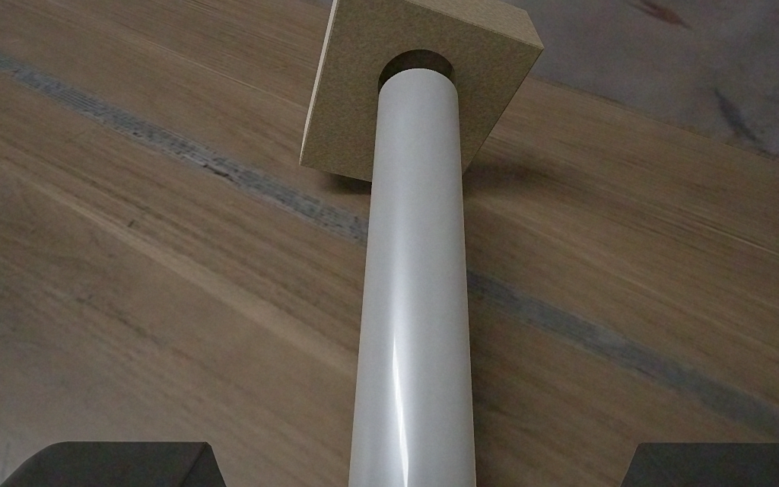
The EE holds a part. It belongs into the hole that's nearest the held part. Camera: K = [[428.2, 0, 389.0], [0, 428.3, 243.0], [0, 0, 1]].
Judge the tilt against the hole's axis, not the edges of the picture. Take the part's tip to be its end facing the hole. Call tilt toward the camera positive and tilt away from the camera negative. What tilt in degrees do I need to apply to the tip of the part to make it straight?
-8°

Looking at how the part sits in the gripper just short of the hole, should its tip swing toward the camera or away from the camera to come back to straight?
Its tip should swing 8° away from the camera.

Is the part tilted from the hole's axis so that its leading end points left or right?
Right

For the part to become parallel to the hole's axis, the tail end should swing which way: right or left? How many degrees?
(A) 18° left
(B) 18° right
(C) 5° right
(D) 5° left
C

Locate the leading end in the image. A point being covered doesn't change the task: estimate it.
[418, 99]

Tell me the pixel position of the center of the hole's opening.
[417, 87]

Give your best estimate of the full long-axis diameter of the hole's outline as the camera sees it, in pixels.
80 px

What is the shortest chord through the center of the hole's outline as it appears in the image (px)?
71 px

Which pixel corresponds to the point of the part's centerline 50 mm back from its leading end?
[416, 175]

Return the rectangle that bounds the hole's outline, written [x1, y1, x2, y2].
[377, 49, 457, 121]

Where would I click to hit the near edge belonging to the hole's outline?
[413, 49]

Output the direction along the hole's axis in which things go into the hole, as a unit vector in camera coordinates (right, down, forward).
[-0.02, -0.79, 0.61]

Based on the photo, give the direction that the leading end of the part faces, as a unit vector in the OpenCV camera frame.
[0.04, -0.88, 0.48]

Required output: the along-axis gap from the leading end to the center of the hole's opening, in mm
11.3 mm

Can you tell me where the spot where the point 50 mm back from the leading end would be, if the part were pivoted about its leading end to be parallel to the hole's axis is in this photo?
[425, 163]

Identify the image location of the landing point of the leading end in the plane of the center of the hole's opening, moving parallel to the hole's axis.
[416, 87]

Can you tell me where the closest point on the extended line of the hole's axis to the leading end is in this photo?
[418, 99]
